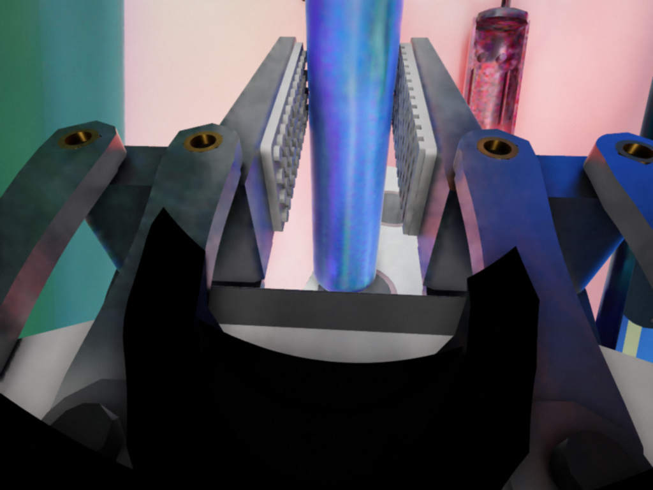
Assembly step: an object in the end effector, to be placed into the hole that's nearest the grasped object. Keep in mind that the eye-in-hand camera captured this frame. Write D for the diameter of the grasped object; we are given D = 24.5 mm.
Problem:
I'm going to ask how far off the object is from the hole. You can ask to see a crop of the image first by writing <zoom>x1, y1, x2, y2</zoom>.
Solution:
<zoom>200, 0, 520, 320</zoom>
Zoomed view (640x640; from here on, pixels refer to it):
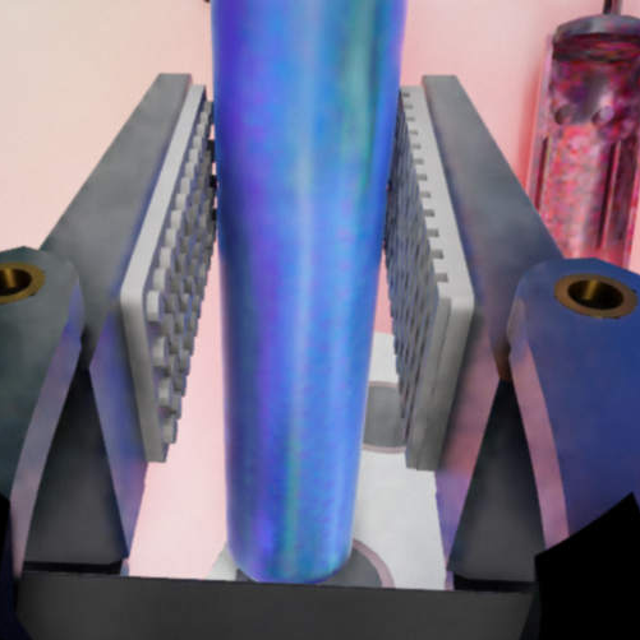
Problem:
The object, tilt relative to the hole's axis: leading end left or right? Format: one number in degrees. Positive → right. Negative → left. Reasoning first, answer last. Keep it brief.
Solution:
Leading end at (288, 550)
50 mm back along its center line: (297, 319)
If it were straight, that would be at (300, 328)
The difference has a component of 4.6 px left
At about 6.32 px/mm, that's 4.6 / 6.32 = 0.7 mm
Its tail end leans asin(0.7 / 50) = 1° that way, so its leading end points right
So: 1
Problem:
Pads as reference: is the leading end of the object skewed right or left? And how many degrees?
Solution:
0 degrees
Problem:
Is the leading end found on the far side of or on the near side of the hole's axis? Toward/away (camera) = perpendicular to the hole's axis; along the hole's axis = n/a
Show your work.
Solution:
Leading end at (288, 550), hole at (314, 584)
Gap along the axis ≈ 2.2 mm
Pushed straight in, it lands at (288, 558)
Its miss has a component of 23.6 px to the far side
Scale that way ≈ 3.71 px/mm
Offset = 23.6 / 3.71 = 6.4 mm
So: far side
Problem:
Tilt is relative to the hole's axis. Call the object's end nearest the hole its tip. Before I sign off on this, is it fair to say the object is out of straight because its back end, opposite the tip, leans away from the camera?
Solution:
Yes
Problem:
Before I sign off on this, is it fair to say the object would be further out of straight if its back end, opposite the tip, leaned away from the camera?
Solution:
Yes
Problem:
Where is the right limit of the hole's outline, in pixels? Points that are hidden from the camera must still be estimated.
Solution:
(383, 589)
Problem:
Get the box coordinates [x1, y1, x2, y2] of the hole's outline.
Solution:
[246, 536, 382, 639]
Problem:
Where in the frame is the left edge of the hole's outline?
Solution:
(246, 579)
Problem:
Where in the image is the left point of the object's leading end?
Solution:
(229, 547)
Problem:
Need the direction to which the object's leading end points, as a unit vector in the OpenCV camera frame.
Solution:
[0.00, 0.79, 0.61]
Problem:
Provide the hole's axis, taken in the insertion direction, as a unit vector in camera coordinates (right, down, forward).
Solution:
[-0.01, 0.75, 0.66]
